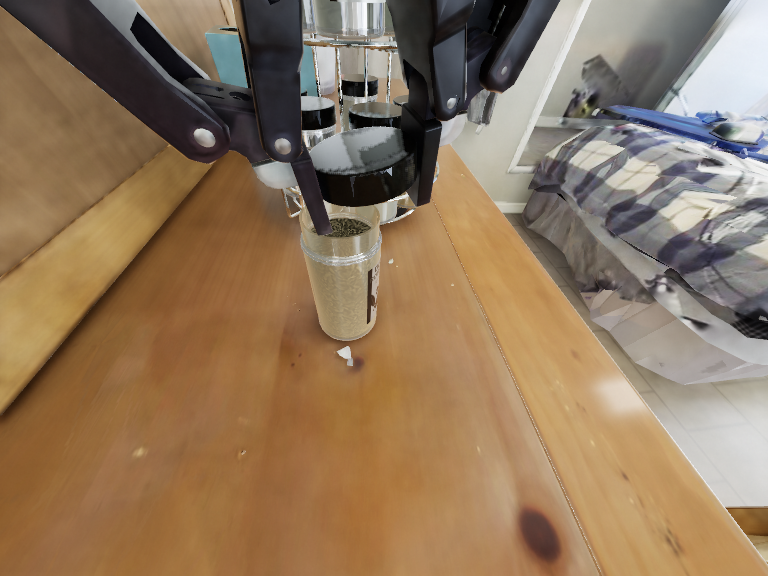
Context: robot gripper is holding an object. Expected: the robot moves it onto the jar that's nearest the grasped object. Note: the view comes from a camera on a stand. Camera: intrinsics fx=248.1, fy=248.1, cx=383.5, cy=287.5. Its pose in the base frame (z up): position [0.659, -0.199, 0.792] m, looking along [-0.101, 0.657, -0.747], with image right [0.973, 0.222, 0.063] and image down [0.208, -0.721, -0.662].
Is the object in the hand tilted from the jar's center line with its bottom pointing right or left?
right
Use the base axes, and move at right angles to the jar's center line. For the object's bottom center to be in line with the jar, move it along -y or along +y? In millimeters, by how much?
-y, 3 mm
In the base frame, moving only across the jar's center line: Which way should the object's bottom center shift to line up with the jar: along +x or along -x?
-x
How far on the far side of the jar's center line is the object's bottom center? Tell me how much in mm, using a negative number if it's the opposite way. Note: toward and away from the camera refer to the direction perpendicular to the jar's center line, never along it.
-2
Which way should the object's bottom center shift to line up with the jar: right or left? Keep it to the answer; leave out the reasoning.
left
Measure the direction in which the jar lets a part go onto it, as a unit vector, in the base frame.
[0.00, 0.00, -1.00]
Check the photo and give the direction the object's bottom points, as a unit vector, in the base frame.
[0.17, 0.08, -0.98]
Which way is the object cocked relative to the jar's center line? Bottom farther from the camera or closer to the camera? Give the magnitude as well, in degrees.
farther, 1 deg
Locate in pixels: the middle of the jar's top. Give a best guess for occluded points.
(340, 214)
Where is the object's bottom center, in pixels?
(366, 177)
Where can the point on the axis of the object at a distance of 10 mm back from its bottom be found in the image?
(361, 154)
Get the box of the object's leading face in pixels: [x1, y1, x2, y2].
[316, 154, 417, 207]
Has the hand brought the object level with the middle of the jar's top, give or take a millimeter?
no
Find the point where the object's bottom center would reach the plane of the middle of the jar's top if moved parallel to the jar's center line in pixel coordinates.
(365, 216)
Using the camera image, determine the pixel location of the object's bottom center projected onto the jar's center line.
(337, 175)
